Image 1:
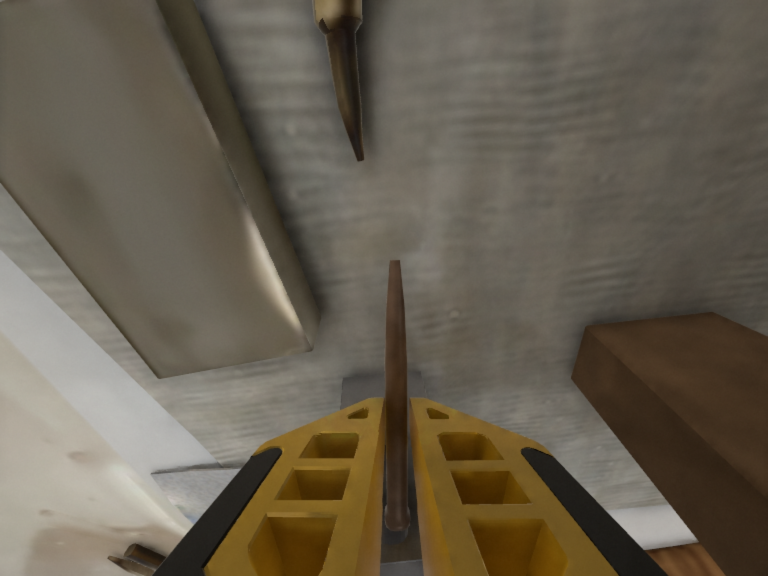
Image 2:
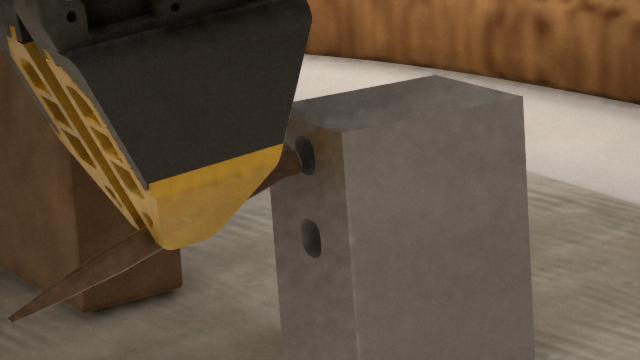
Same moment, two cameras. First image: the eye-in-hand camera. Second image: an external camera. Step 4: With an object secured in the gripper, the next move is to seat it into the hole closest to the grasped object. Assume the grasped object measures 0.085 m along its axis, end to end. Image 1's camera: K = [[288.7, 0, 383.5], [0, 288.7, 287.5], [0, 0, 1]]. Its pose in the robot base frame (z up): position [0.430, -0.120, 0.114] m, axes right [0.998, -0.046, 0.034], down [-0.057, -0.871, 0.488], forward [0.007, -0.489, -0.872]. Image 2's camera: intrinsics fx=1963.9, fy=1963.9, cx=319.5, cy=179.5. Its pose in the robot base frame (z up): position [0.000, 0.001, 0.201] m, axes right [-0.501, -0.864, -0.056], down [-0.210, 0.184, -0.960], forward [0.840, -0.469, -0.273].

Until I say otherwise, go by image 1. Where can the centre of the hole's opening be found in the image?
[392, 525]

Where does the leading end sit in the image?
[397, 521]

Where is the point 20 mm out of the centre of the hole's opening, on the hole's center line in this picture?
[389, 493]

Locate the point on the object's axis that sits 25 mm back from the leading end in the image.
[396, 453]

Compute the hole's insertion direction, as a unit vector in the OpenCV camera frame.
[0.05, 0.87, 0.49]

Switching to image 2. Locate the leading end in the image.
[295, 156]

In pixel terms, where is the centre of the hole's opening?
[305, 155]

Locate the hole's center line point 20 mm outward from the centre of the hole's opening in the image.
[236, 169]

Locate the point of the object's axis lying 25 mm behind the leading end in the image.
[214, 202]

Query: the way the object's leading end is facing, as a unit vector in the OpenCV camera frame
[0.82, -0.48, 0.32]

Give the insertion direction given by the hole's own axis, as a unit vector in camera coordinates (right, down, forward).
[0.86, -0.18, 0.47]

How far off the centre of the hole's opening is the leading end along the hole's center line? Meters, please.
0.0019 m

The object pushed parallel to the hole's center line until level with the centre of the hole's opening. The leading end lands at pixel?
[301, 155]

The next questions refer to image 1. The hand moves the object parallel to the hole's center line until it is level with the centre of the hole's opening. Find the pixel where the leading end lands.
[397, 523]

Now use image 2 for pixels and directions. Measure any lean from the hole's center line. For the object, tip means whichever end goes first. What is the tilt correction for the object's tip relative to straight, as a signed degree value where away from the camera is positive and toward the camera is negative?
+7.9°

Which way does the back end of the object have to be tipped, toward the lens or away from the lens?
Toward the lens

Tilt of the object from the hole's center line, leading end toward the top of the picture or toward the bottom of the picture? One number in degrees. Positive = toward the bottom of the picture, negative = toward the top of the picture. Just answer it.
-17.3

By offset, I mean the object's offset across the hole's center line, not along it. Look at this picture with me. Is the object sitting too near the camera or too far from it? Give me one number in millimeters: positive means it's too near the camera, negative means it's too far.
-1.8 mm

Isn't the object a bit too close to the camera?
No

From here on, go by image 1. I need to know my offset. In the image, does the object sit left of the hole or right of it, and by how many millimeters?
Right of it, 1.8 mm
